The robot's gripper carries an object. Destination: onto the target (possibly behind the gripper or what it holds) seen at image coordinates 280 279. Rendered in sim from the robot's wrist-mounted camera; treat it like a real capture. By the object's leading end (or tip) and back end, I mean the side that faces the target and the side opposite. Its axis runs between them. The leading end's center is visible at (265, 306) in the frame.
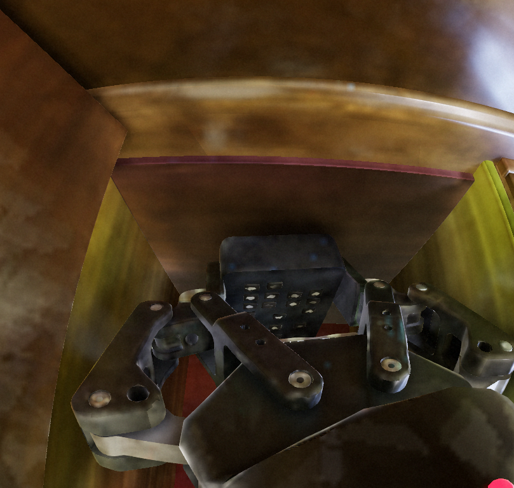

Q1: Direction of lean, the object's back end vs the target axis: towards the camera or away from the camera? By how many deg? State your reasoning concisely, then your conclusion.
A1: If it were straight, the object would be seen about 73° from end-on
It's seen about 59° from end-on
Its back end leans 73 - 59 = 14° towards the camera, so its leading end points away from the camera
So: Towards, 14°

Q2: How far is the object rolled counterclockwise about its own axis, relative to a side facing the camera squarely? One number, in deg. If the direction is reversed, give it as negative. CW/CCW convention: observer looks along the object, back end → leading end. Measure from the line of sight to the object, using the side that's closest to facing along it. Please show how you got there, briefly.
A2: Across its leading end, its midline runs from (221, 309) to (307, 304)
Square to the camera, that would run from (222, 313) to (308, 299)
So it's rolled about 10° clockwise
So: -10

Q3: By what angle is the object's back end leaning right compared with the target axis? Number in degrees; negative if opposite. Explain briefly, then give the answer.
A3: Leading end at (265, 306)
10 mm back along its center line: (267, 320)
If it were straight, that would be at (265, 322)
The difference has a component of 2.6 px right
At about 1.6 px/mm, that's 2.6 / 1.6 = 1.6 mm
Its back end leans asin(1.6 / 10) = 9° that way, so its leading end points left
So: +9

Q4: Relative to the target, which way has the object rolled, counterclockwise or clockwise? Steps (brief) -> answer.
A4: Across its leading end, its midline runs from (221, 309) to (307, 304)
Matched to the target, that would run from (221, 310) to (308, 302)
So it's rolled about 5° clockwise
So: Clockwise

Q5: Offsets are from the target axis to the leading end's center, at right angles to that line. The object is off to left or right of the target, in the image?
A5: Left

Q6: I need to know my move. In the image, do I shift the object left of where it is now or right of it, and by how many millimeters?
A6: Right of it, 9.5 mm

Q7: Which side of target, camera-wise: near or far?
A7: Near.

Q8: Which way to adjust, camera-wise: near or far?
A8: Far.
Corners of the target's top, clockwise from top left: (102, 165), (476, 180), (349, 324), (193, 317)
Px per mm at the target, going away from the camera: 0.5
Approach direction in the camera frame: [0.09, -0.88, 0.46]
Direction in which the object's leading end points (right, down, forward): [-0.04, -0.73, 0.68]
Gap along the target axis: 23.1 mm
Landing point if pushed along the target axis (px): (267, 273)
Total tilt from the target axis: 17°
